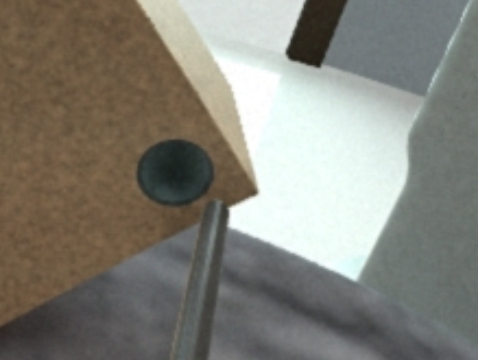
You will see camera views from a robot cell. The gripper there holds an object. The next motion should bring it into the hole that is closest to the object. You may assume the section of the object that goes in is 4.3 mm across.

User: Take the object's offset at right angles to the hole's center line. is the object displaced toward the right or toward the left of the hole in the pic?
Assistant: toward the right
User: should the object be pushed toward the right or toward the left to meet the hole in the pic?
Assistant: toward the left
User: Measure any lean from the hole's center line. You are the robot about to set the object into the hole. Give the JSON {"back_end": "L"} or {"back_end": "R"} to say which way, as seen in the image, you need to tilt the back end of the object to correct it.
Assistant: {"back_end": "R"}
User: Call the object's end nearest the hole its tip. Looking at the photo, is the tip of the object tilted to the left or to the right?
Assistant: To the right.
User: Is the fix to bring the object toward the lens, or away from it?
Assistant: Toward the lens, 4 mm.
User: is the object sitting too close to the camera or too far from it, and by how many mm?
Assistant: too far from the camera, 4 mm
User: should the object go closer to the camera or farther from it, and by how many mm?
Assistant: closer to the camera, 4 mm
